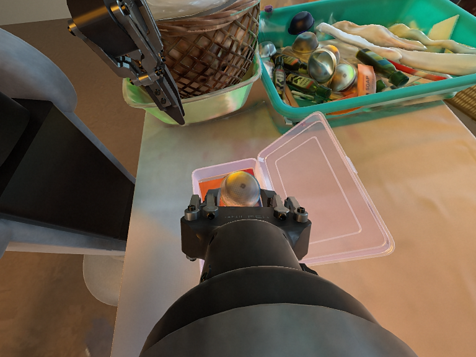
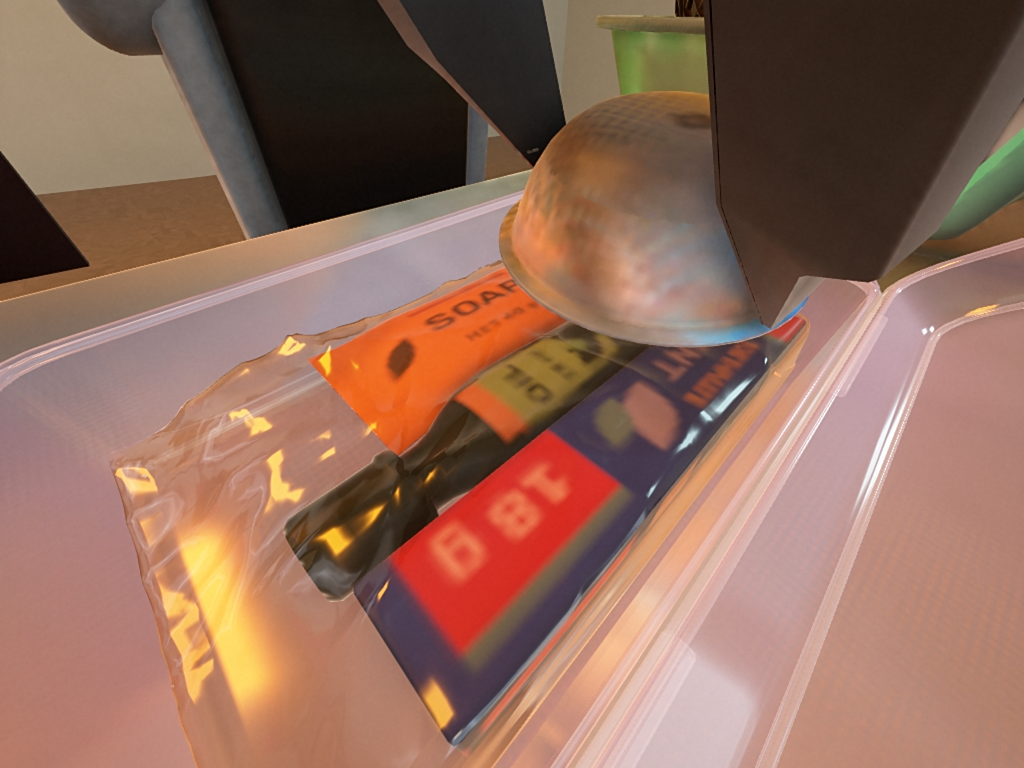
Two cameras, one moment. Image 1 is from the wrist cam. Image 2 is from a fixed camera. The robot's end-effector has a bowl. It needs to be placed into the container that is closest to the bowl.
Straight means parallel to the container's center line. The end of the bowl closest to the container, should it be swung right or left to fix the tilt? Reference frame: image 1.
It should be swung right.
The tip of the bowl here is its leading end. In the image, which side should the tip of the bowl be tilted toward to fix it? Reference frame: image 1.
Right
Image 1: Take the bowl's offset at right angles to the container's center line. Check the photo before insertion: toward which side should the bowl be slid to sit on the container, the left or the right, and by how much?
The left, 16 mm
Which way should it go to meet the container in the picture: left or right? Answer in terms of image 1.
Left
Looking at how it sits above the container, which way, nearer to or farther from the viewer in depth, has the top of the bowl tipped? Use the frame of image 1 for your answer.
Toward the viewer
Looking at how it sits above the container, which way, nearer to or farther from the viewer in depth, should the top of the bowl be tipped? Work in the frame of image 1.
Away from the viewer
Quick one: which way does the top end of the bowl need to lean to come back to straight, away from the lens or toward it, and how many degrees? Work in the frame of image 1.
Away from the lens, 6°
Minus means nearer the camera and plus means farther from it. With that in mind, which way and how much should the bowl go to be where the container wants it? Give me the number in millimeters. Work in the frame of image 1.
-23 mm
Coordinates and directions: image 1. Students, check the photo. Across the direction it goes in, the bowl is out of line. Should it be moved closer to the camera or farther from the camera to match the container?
Closer
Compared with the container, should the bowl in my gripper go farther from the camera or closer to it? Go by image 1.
It should go closer to the camera.
